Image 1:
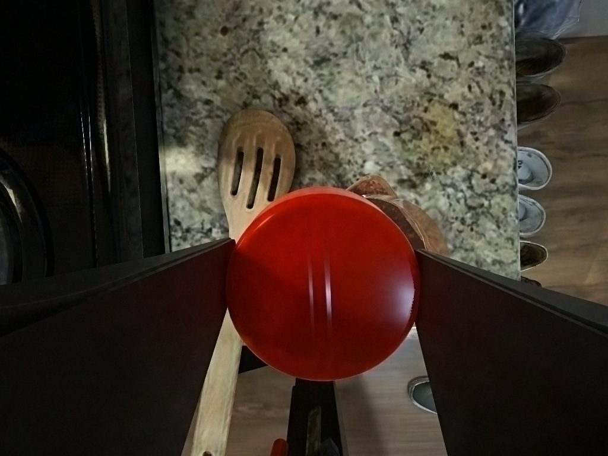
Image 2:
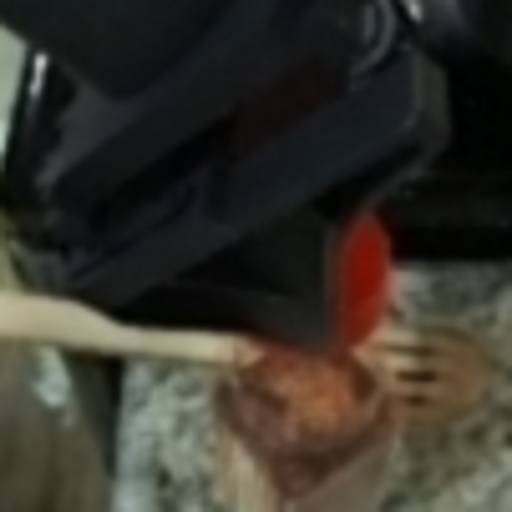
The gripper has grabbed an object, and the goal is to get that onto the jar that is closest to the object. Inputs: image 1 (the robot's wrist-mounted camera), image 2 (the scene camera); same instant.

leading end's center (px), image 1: (320, 270)
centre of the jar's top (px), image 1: (379, 266)
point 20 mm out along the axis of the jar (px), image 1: (392, 277)
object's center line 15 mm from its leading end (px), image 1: (322, 285)
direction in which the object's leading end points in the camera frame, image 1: [0.02, -0.18, 0.98]
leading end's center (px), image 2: (309, 290)
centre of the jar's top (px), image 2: (310, 350)
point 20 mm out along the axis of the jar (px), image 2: (313, 317)
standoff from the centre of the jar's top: 4.8 mm
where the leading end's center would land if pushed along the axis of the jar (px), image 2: (309, 298)
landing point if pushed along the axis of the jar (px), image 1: (320, 267)
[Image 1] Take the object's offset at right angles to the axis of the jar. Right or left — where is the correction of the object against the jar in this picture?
Right
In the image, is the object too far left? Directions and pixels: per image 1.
Yes
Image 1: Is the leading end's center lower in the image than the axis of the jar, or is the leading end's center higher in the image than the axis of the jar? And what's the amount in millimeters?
0.5 mm lower
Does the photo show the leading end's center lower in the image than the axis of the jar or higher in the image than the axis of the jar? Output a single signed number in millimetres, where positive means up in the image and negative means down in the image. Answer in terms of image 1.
-0.5
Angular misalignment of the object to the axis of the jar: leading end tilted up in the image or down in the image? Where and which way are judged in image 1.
up
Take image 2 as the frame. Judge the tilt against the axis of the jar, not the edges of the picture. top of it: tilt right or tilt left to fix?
right
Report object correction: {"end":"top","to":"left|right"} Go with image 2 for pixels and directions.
{"end":"top","to":"right"}
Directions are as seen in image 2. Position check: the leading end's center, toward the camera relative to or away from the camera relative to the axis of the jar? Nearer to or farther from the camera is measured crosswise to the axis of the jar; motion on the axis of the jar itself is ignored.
away
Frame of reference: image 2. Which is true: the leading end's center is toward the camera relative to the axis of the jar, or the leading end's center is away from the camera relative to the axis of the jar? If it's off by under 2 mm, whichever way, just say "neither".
away
